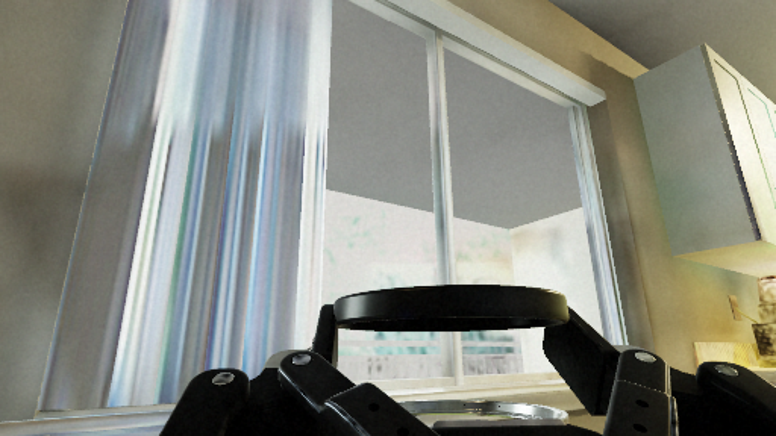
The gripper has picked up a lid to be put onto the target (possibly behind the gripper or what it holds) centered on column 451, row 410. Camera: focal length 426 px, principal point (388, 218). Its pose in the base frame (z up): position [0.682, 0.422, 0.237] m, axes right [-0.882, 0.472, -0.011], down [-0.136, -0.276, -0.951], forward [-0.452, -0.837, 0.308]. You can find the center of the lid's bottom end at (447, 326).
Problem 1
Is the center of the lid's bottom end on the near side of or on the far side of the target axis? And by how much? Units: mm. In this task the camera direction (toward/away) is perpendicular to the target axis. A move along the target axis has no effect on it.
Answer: Hard to tell from this view: probably between 18.0 mm to the near side and 0.0 mm. A closer look or another angle would help.

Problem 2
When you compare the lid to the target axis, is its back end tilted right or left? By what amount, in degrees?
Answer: 0 degrees

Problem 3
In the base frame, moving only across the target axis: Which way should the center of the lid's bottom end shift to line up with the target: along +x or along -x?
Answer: -x

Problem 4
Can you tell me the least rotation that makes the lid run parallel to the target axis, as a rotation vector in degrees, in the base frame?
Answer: [0, 0, 0]

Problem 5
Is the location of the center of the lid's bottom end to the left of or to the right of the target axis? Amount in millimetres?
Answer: left, 0.1 mm

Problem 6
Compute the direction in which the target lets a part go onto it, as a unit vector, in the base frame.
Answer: [0.00, 0.00, -1.00]
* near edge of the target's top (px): (452, 428)
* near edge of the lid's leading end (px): (446, 317)

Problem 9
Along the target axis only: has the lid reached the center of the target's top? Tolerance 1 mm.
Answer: no
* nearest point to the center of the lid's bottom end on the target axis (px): (447, 327)
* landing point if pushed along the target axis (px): (451, 412)
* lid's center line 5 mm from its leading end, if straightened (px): (446, 312)
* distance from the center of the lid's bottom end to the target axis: 5.2 mm
